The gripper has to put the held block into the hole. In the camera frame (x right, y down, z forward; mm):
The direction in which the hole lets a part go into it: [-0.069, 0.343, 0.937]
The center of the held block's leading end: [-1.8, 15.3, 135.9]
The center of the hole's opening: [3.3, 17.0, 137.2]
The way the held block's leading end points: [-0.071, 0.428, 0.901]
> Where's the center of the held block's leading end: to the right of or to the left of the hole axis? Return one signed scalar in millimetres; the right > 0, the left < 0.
-5.3
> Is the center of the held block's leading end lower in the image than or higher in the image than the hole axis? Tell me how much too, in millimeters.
Higher, 1.2 mm
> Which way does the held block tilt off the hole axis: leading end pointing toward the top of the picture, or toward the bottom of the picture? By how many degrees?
Down, 5.3°
